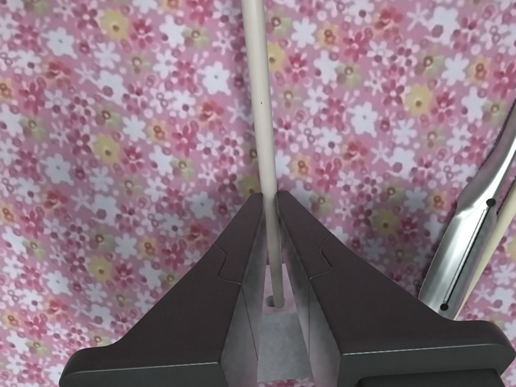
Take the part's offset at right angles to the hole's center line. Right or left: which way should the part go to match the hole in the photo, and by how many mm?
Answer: Left, 1.7 mm

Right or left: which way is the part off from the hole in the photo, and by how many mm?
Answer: Right, 1.7 mm

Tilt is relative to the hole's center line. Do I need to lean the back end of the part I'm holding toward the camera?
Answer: No.

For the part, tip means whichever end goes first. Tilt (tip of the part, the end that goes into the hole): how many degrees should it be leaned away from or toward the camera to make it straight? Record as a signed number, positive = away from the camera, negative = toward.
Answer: -12°

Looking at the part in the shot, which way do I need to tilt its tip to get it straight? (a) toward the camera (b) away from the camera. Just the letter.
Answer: a

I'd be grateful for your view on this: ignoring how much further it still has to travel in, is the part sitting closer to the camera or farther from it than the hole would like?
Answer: closer

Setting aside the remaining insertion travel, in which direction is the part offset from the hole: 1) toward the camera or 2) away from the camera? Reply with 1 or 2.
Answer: 1
